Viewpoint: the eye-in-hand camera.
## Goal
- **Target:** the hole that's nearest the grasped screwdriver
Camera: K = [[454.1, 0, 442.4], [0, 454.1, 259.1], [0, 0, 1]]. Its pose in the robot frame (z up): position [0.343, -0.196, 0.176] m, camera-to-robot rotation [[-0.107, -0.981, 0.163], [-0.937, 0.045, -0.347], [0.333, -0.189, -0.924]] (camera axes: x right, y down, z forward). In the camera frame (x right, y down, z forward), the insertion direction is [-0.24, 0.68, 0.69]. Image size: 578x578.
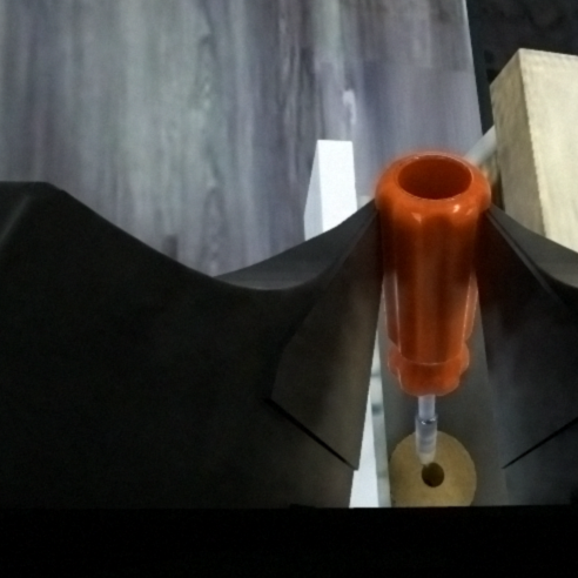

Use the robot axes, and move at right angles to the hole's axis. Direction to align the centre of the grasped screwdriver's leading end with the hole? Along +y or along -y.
-y
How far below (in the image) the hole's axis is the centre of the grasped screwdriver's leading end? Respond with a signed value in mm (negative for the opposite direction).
+4.4
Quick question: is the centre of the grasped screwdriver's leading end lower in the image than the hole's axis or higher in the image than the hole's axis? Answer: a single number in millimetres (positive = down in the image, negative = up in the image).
+4.4
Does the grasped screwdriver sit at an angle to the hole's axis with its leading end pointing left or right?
right
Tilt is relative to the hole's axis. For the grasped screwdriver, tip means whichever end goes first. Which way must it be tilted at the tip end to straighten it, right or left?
left
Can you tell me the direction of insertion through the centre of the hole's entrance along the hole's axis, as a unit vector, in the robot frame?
[-0.53, 0.02, -0.85]
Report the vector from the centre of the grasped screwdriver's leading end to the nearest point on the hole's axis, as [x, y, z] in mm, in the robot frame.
[1.0, -11.3, -0.9]
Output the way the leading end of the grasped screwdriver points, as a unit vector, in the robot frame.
[-0.56, -0.18, -0.81]
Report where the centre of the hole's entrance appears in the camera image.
(432, 474)
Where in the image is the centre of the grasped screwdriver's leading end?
(425, 464)
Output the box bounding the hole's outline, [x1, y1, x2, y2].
[421, 462, 444, 487]
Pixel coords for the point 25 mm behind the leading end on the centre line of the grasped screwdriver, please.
(425, 445)
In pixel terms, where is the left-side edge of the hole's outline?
(421, 473)
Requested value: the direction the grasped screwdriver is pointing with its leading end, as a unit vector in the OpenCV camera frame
[-0.04, 0.70, 0.72]
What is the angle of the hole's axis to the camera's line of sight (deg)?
23
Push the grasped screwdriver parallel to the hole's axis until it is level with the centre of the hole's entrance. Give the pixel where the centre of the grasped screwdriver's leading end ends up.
(415, 480)
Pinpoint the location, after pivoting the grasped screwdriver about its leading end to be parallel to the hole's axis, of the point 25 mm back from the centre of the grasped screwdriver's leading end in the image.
(436, 446)
